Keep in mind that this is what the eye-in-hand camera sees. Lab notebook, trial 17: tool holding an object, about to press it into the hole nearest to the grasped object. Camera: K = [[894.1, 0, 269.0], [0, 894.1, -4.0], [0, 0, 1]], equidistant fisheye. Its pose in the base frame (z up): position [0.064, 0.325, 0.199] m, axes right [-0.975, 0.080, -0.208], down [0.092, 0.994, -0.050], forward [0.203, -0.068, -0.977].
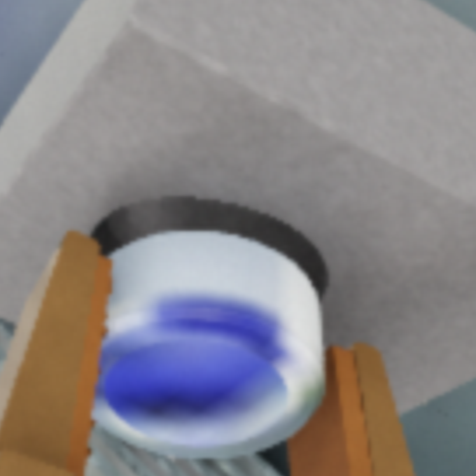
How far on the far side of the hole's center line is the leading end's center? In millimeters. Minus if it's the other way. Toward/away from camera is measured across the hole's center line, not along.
0.3
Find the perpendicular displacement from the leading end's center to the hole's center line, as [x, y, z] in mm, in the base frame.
[0.1, -0.3, 0.3]
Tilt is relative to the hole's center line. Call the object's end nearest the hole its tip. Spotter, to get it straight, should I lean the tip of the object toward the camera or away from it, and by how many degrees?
Toward the camera, 12°
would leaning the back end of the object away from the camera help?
yes
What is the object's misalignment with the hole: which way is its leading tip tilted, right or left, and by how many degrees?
Left, 5 degrees
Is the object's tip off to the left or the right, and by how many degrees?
The left, 5°
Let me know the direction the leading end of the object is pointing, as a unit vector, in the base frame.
[0.15, -0.53, -0.83]
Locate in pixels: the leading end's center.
(200, 315)
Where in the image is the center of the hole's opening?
(206, 270)
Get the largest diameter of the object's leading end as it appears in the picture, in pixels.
236
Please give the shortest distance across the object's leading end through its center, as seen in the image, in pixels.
153
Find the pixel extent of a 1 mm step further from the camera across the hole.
3.9
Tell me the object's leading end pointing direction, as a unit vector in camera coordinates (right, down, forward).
[-0.01, -0.47, 0.88]
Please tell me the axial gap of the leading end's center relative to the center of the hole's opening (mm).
6.9
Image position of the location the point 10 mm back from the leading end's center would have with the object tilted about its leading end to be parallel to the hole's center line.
(189, 382)
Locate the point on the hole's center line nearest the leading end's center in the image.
(199, 314)
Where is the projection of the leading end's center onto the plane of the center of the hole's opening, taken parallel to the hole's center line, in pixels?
(208, 272)
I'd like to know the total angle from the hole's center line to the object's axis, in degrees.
13
